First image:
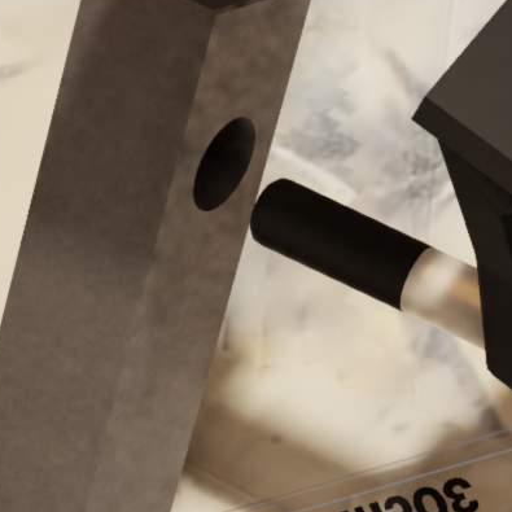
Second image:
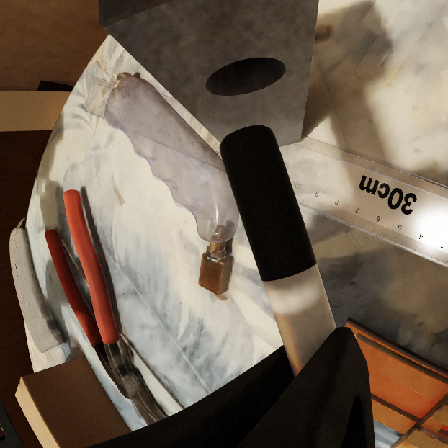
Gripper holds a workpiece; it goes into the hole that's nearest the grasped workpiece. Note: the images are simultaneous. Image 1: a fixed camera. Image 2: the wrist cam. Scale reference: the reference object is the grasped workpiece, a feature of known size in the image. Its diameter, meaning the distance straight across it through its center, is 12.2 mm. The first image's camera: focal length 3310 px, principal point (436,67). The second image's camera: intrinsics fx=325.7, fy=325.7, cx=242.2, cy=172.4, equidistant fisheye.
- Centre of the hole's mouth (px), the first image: (224,164)
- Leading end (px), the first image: (264,207)
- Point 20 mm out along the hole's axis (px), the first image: (318,212)
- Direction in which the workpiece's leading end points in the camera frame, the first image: [-0.86, -0.39, 0.32]
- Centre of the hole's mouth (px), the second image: (246,78)
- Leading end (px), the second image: (244,133)
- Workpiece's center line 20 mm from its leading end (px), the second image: (273,223)
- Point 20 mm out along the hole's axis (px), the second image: (268,166)
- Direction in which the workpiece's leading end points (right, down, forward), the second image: [-0.31, -0.94, 0.15]
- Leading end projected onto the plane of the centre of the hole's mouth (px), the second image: (232,86)
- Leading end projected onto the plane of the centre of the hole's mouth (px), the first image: (210,179)
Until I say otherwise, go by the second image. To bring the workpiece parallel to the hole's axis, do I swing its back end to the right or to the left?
Left
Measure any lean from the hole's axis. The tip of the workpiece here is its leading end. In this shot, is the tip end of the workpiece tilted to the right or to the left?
It's tilted to the left.
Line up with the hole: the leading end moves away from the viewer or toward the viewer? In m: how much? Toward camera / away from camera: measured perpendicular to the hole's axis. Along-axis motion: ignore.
0.0023 m toward
